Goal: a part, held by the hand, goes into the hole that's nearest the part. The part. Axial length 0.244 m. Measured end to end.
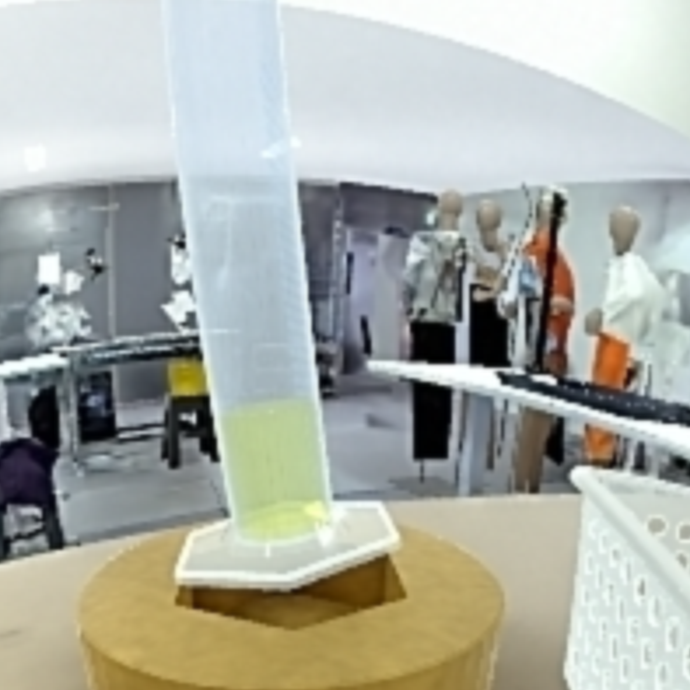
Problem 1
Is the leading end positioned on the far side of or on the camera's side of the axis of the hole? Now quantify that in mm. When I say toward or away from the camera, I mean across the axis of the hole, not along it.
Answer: Can't tell exactly from this view: somewhere between 5 mm to the camera's side and 7 mm to the far side. A closer look or another angle would help.
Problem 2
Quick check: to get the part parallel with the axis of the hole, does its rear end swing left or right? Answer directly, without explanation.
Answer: Right
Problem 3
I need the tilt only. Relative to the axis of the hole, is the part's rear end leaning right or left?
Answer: Left
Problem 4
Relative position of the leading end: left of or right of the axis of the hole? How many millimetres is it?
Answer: 1 mm left
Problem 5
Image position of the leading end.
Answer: [286, 544]
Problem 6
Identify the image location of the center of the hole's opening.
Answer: [289, 573]
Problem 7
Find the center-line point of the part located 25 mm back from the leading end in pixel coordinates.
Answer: [275, 469]
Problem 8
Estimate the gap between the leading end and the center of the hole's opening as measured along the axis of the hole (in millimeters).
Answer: 8
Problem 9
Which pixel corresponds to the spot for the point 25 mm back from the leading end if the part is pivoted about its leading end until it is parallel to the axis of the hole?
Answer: [287, 469]
